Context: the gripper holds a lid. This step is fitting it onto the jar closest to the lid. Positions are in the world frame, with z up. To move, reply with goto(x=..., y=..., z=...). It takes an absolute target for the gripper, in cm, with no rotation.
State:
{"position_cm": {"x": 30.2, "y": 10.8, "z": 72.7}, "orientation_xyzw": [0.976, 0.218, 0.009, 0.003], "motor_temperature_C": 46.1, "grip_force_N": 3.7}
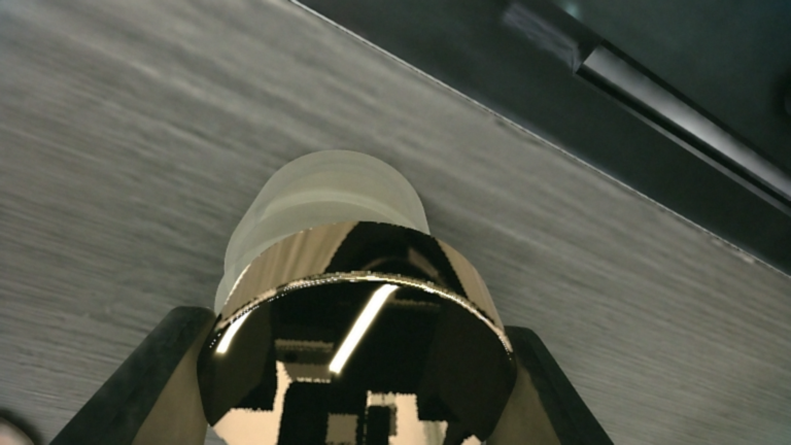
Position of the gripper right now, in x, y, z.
{"x": 30.2, "y": 10.8, "z": 72.7}

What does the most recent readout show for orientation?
[0.976, 0.218, 0.009, 0.003]

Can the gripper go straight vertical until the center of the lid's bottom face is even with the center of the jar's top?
goto(x=30.2, y=10.8, z=72.3)
